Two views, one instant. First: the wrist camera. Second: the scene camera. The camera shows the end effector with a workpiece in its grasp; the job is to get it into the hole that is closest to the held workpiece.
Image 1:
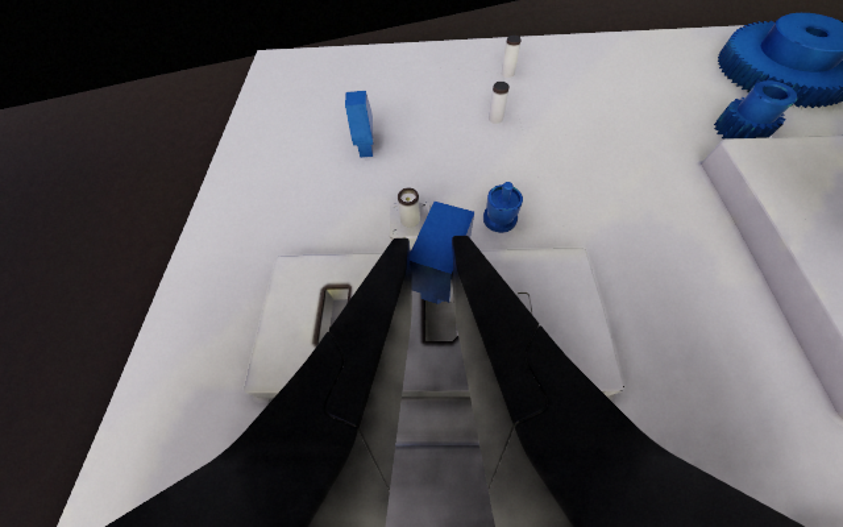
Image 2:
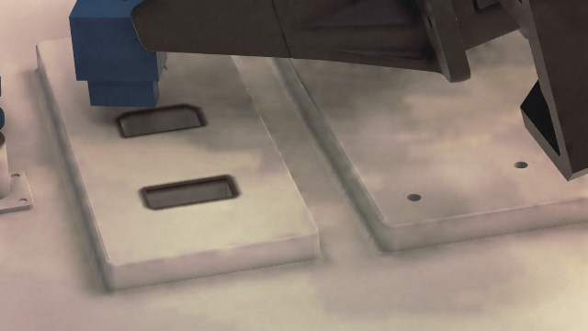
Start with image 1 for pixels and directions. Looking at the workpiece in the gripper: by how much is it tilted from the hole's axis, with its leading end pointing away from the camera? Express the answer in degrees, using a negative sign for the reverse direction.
-2
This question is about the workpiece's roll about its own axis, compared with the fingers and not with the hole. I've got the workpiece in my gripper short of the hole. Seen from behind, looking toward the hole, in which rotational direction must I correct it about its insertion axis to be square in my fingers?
Counter-clockwise
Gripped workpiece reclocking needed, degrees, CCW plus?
+22°
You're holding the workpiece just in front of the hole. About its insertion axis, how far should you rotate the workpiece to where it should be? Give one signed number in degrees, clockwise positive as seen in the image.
-21°
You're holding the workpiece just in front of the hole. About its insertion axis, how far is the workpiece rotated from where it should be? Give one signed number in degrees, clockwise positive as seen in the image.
+21°
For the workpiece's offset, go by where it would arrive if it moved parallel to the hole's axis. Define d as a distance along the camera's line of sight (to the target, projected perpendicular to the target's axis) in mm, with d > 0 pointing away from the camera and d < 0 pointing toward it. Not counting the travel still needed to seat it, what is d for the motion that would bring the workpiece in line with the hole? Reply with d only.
-8.3
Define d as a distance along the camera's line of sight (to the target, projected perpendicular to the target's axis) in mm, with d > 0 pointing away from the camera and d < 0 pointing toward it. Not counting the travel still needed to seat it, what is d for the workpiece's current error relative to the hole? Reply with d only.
8.3
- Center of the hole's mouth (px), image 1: (441, 312)
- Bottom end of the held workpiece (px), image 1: (440, 280)
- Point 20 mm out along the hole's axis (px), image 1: (441, 287)
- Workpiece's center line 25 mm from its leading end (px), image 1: (441, 237)
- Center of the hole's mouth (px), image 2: (159, 119)
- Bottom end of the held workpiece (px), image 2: (126, 99)
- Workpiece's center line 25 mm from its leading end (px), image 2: (116, 10)
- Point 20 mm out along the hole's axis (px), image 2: (155, 49)
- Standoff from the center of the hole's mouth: 7.2 mm
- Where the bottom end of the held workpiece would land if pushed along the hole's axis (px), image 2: (127, 124)
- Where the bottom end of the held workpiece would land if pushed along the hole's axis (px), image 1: (440, 290)
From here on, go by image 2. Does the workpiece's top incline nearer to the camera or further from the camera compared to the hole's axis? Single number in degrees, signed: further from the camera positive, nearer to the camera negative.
0
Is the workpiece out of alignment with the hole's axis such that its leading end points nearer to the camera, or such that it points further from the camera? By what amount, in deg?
0°
